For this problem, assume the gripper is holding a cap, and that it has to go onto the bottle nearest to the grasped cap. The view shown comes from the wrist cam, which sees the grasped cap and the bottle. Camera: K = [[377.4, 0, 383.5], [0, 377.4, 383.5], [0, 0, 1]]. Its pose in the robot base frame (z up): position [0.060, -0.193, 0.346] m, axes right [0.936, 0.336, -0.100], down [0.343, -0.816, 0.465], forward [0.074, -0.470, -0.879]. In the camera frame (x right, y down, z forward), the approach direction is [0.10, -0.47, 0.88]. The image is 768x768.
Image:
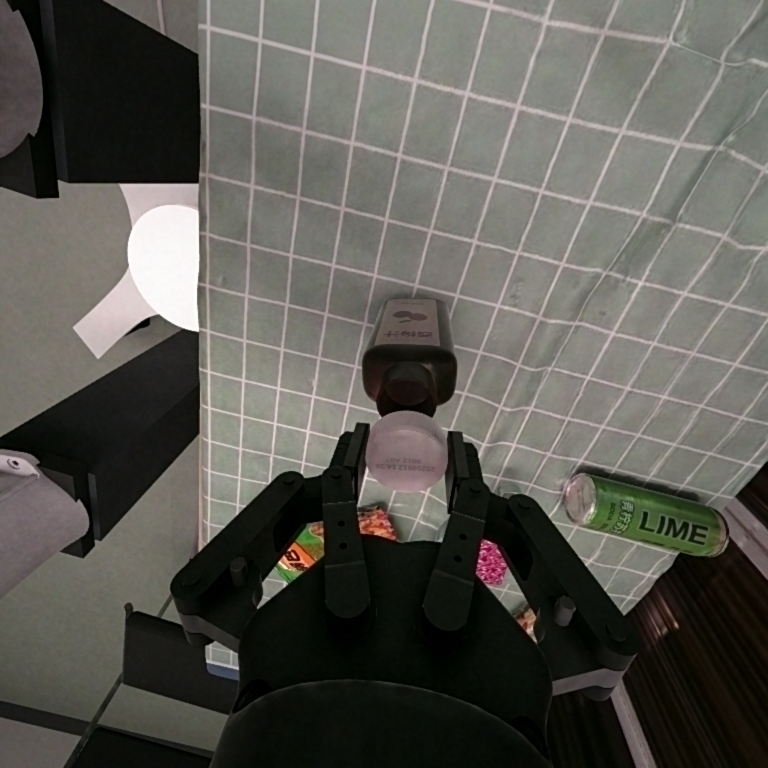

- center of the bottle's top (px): [406, 404]
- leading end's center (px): [407, 443]
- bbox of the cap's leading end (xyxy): [368, 410, 447, 474]
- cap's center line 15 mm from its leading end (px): [405, 462]
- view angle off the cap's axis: 37°
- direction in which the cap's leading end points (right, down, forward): [0.10, -0.46, 0.88]
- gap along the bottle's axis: 23 mm
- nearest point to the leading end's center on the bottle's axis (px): [404, 427]
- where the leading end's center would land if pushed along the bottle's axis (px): [409, 419]
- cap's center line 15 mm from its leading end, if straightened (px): [405, 462]
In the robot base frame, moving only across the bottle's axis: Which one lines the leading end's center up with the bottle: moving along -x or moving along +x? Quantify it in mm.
-x, 5 mm
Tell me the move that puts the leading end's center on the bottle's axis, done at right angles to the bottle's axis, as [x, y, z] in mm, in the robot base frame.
[-5.2, 8.8, 0.0]
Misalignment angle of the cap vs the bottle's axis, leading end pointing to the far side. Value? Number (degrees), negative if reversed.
0
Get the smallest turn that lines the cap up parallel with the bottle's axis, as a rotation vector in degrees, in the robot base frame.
[0, 0, 0]
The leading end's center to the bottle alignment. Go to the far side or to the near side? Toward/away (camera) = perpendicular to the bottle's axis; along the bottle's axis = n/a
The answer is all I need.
near side
